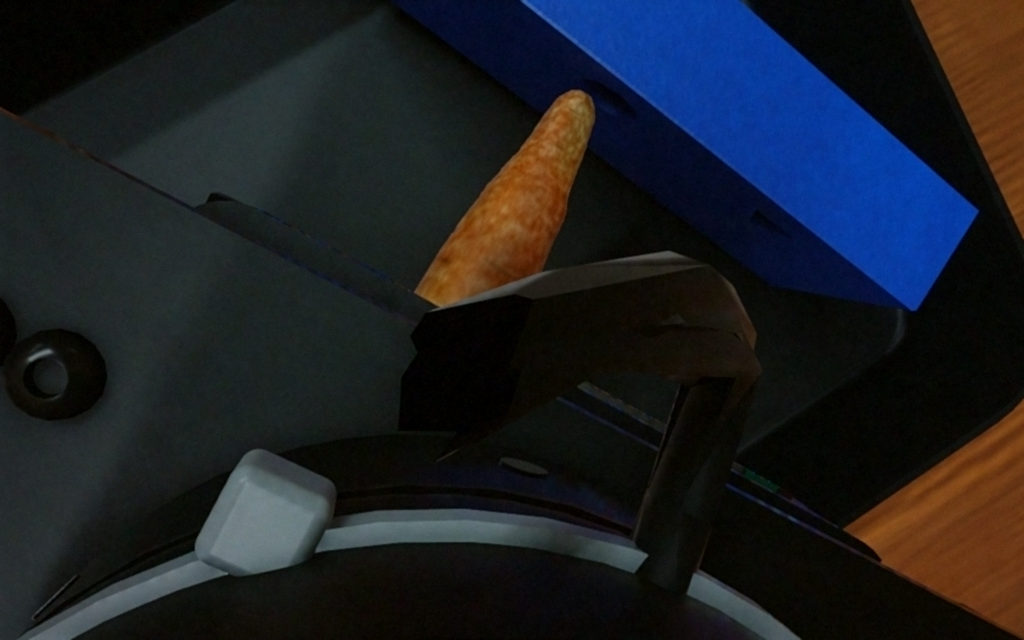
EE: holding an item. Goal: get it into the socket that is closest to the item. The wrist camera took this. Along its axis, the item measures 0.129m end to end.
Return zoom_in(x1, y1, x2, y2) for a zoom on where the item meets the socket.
zoom_in(360, 0, 670, 310)
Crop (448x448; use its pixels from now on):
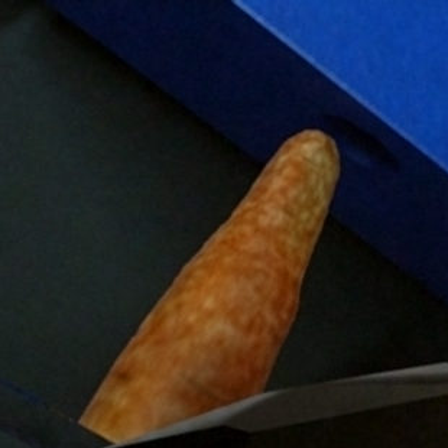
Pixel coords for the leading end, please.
[324, 132]
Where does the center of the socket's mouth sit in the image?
[356, 144]
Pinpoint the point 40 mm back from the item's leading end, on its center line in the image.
[185, 400]
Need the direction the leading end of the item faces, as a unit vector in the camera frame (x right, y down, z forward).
[0.46, -0.89, 0.09]
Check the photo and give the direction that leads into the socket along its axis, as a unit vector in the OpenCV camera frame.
[0.54, -0.84, 0.02]
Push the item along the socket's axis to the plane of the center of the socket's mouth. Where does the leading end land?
[337, 112]
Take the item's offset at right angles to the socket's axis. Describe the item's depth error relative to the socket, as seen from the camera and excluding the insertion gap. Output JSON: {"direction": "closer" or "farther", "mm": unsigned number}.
{"direction": "closer", "mm": 6.7}
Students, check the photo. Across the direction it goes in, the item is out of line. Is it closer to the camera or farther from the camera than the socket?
Closer
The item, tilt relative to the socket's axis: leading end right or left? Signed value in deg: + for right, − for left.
-5
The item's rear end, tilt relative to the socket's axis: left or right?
Right
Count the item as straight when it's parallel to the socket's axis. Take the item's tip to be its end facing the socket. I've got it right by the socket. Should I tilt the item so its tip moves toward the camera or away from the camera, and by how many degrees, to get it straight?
Tip toward the camera, 4°
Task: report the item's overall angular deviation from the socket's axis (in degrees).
7 degrees
